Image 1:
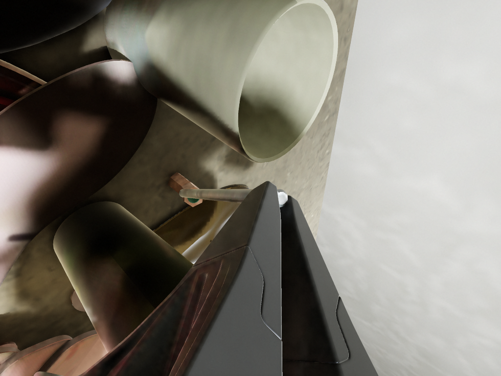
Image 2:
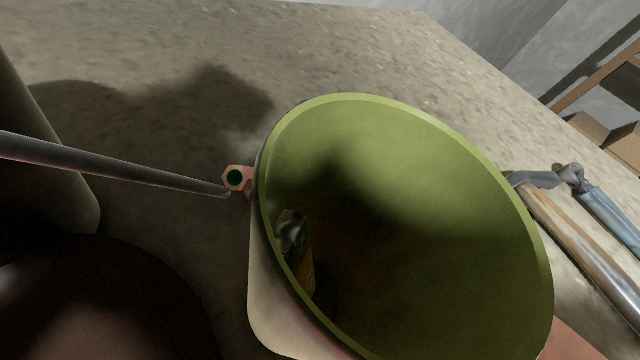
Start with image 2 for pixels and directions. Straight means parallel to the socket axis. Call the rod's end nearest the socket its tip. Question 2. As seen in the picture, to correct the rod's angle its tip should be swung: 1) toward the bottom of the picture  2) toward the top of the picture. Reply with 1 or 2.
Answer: 2
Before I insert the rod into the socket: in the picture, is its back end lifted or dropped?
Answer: Lifted
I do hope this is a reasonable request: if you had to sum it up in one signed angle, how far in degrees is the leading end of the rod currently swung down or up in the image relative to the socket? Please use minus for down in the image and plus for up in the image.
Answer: -9.1°
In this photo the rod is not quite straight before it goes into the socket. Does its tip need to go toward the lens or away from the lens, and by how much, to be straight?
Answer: Away from the lens, 7.2°
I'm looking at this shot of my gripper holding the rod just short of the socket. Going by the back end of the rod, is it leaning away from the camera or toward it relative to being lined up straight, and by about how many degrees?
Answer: Away from the camera, 7.2°
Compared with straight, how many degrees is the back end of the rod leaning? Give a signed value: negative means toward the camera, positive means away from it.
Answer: +7.2°
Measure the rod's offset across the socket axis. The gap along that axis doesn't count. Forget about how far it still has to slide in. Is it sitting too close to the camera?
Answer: No
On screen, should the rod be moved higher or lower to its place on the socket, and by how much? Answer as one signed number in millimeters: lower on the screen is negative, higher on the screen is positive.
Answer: +8.5 mm
